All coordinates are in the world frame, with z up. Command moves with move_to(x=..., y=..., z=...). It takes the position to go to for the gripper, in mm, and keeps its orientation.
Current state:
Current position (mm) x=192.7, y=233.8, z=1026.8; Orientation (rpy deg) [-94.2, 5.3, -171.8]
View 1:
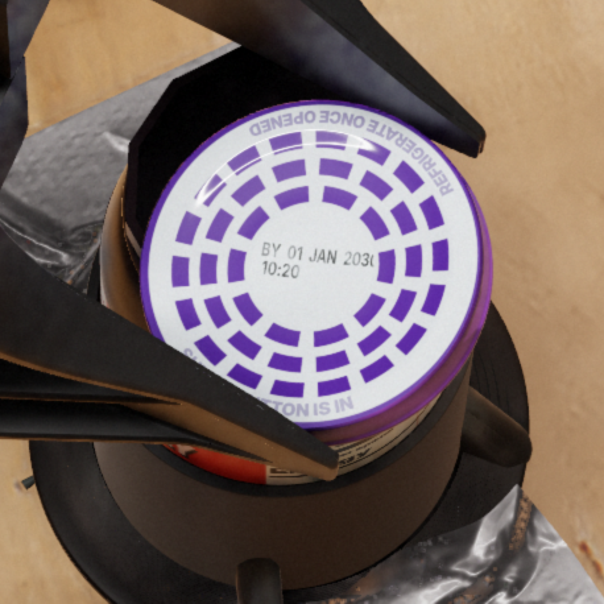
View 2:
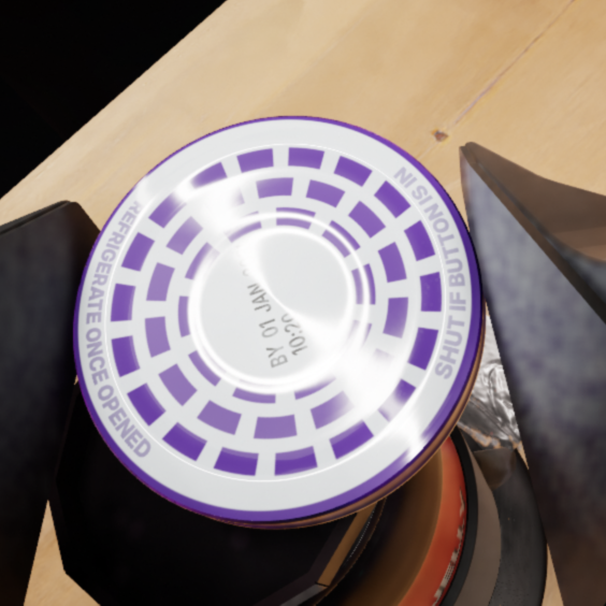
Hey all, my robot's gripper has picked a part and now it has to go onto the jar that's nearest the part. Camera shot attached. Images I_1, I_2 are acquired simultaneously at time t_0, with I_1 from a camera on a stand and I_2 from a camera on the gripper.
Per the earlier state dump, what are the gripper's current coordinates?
x=192.7, y=233.8, z=1026.8
